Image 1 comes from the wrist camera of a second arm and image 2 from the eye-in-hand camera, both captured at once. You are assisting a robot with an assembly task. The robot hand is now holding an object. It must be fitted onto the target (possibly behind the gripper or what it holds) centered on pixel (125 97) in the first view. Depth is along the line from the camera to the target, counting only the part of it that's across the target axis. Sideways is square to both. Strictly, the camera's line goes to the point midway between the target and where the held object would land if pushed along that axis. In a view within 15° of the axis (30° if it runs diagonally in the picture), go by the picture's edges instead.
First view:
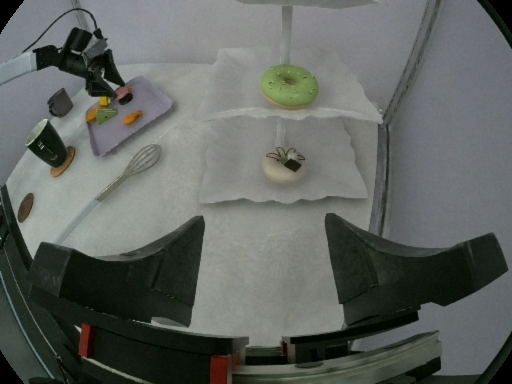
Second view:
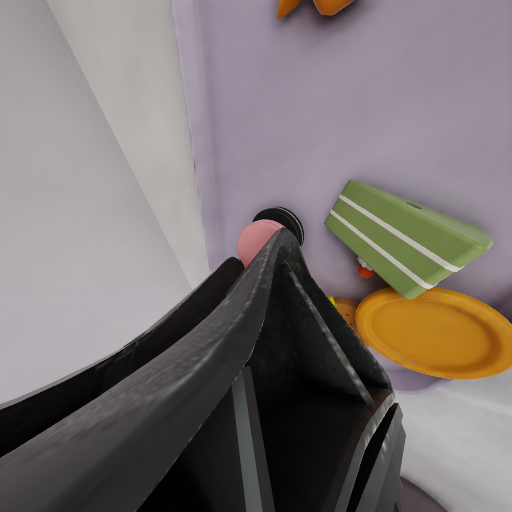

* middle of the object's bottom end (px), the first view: [121, 94]
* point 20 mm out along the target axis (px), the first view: [122, 92]
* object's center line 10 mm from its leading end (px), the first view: [120, 92]
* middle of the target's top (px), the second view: [272, 237]
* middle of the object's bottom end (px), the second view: [268, 248]
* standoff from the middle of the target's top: 0.014 m
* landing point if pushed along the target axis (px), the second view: [277, 241]
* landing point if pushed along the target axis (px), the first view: [123, 98]

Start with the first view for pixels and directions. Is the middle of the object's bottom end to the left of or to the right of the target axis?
left

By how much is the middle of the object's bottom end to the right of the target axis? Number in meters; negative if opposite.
-0.005

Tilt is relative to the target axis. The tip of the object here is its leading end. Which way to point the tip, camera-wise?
Toward the camera.

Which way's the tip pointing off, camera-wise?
Away from the camera.

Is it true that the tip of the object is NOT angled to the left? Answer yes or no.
yes

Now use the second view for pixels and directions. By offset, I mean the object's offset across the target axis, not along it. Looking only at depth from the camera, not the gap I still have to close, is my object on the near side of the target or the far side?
It's on the near side.

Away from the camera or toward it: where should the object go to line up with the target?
Away from it
